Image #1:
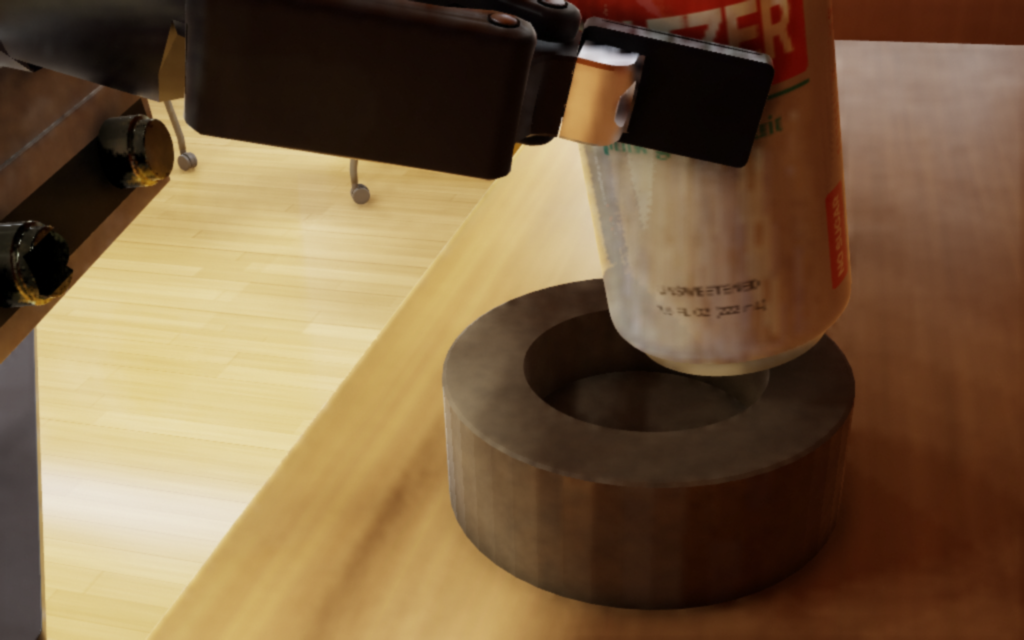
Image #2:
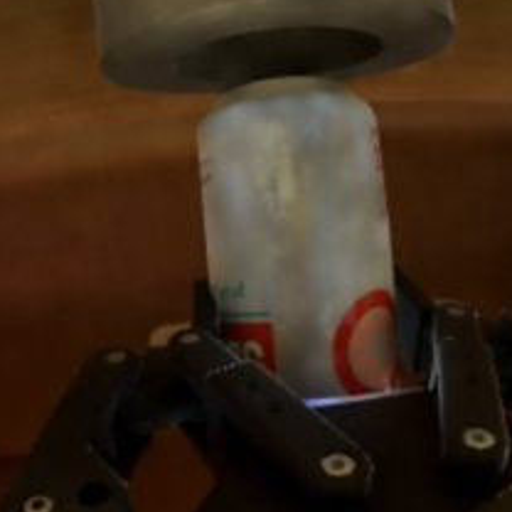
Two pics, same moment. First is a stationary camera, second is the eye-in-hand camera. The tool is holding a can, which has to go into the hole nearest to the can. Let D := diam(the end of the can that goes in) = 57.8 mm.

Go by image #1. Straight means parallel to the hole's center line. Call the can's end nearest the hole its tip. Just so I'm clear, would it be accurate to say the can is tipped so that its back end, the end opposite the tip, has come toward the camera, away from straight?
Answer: Yes
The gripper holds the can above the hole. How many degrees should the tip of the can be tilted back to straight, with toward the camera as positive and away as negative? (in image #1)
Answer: +2.3°
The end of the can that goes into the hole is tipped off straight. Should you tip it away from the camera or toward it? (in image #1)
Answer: toward
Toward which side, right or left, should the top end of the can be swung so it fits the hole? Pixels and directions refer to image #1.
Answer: right
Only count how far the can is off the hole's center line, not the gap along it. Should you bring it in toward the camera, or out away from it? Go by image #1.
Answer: In toward the camera
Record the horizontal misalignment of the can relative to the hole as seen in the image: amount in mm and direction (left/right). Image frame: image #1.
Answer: 20.8 mm right
